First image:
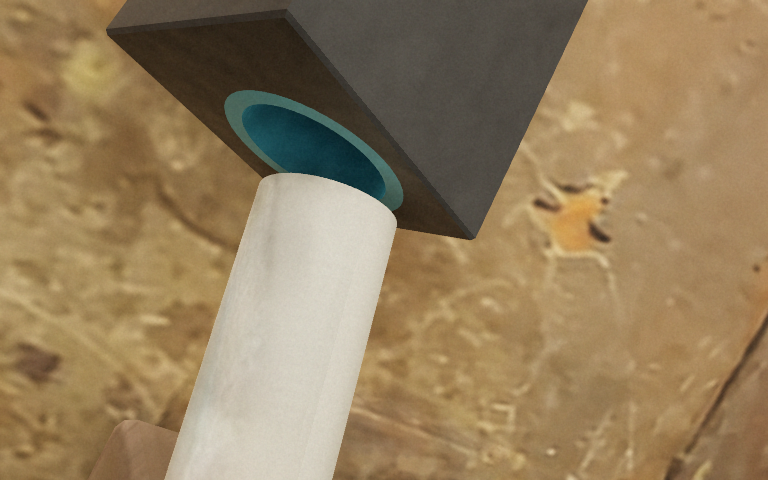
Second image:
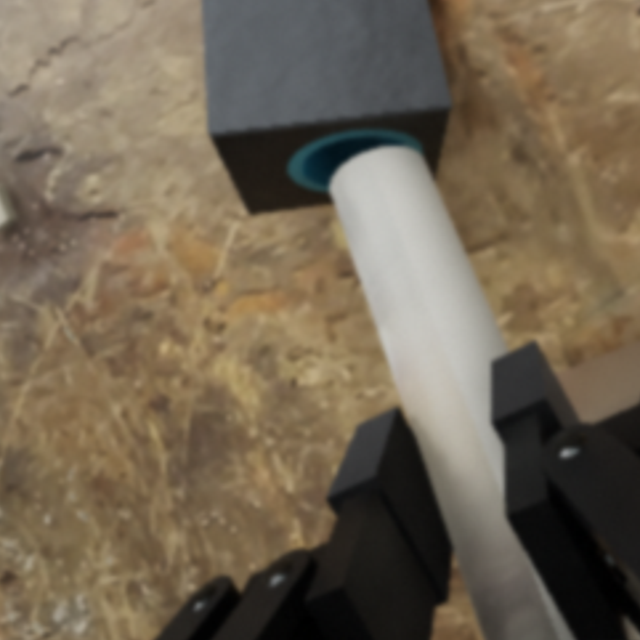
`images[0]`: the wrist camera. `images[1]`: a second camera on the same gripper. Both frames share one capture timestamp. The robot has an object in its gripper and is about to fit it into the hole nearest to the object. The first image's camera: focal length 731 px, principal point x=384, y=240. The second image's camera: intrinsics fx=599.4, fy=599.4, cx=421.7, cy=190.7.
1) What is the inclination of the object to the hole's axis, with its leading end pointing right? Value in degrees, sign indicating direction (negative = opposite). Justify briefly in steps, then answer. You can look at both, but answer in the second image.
Leading end at x=377, y=176
50 mm back along its center line: x=483, y=450
If it were straight, that would be at x=427, y=469
The difference has a component of 56.2 px right
At about 6.74 px/mm, that's 56.2 / 6.74 = 8.3 mm
Its rear end leans asin(8.3 / 50) = 10° that way, so its leading end points left
Answer: -10
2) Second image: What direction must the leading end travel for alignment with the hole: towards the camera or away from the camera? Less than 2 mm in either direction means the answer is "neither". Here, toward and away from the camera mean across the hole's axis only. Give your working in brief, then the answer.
The second image: leading end at x=377, y=176, hole at x=356, y=163
The first image: leading end at x=328, y=204, hole at x=313, y=156
Let g be the gap along the axis, d the offset away from the second image's camera, and s the offset to the right in the second image
s ≈ 3.5 mm
In the second image it looks 2.9 mm out along the axis: 0.89 g + 0.45 d - 0.01 s = 2.9
In the first image it looks 4.7 mm across the axis (right is positive): -0.56 d + 0.83 s = 4.7
Solving: g = 4.9 mm, d = -3.2 mm
Answer: Away
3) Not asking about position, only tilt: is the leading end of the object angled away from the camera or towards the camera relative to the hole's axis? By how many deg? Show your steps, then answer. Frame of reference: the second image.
If it were straight, the object would be seen about 65° from end-on
It's seen about 58° from end-on
Its rear end leans 65 - 58 = 7° towards the camera, so its leading end points away from the camera
Answer: 7° away
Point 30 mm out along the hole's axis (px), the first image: x=193, y=363
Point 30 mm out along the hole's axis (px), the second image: x=380, y=317
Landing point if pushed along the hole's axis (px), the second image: x=373, y=153
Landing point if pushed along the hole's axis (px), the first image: x=346, y=173
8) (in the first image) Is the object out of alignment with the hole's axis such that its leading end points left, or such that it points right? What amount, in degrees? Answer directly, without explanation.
12° left
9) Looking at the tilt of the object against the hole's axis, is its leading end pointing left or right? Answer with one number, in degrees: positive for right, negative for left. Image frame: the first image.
-12
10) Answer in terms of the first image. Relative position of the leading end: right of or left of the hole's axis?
Right
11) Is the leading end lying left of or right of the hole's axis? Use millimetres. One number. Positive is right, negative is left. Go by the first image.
4.7
